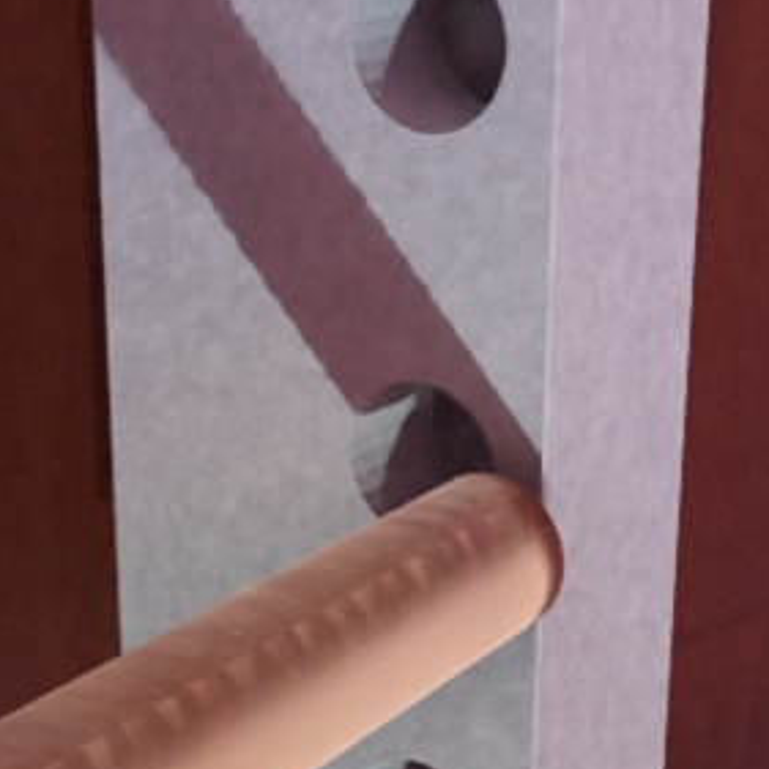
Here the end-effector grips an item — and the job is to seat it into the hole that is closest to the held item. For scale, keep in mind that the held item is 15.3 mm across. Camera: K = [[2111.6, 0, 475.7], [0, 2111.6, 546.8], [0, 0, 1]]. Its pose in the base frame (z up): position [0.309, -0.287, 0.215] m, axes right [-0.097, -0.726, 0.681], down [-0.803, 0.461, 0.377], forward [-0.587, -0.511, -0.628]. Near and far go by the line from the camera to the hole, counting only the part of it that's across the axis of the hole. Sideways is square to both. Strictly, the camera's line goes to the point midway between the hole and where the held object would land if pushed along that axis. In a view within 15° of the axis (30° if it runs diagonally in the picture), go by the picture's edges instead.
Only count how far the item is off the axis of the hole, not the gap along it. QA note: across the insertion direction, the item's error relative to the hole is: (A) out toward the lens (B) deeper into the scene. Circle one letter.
A

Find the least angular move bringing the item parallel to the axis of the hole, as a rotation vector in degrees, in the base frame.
[-2, 0, 1]

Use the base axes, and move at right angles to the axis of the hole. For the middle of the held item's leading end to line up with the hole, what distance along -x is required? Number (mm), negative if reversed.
-4

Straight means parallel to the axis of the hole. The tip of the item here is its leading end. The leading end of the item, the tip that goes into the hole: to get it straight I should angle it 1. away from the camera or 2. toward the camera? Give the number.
2

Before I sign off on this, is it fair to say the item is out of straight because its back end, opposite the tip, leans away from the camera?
No

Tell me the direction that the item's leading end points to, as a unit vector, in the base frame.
[-0.29, -0.92, -0.28]

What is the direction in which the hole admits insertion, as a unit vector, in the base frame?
[-0.28, -0.93, -0.25]
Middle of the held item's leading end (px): (492,551)
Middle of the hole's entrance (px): (421,465)
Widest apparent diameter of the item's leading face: 163 px
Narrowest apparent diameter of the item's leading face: 132 px
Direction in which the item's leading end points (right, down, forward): [0.50, -0.30, 0.81]
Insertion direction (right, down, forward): [0.53, -0.30, 0.79]
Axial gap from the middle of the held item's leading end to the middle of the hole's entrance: 5 mm
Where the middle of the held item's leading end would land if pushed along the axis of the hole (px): (518,537)
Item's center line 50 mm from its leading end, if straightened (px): (142,749)
